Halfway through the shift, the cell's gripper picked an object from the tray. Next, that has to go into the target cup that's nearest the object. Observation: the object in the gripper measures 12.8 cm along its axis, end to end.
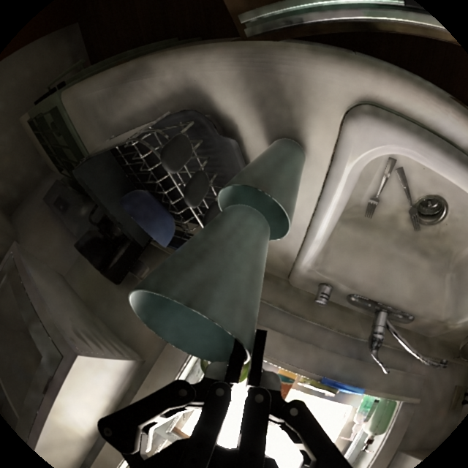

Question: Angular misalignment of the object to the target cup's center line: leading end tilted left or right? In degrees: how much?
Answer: left, 1.2 degrees
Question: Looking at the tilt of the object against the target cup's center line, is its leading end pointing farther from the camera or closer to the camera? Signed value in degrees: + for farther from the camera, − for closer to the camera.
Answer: 21.8
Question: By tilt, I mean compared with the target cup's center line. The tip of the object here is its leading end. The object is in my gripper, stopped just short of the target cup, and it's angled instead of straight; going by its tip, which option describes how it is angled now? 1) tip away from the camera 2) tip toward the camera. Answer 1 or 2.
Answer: 1
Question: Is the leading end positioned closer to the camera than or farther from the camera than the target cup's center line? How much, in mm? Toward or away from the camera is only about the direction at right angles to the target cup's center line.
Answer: 0 mm
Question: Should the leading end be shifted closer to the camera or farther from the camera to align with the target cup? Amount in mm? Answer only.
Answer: 0 mm
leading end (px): [243, 227]
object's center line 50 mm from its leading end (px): [226, 258]
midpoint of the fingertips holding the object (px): [251, 334]
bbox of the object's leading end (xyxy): [219, 203, 269, 248]
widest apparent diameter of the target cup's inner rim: 77 px
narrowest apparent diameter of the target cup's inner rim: 44 px
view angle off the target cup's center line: 55.6 degrees
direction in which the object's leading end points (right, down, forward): [0.34, -0.56, 0.75]
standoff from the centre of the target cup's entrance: 19 mm
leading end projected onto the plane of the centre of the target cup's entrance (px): [251, 214]
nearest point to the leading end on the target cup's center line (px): [244, 228]
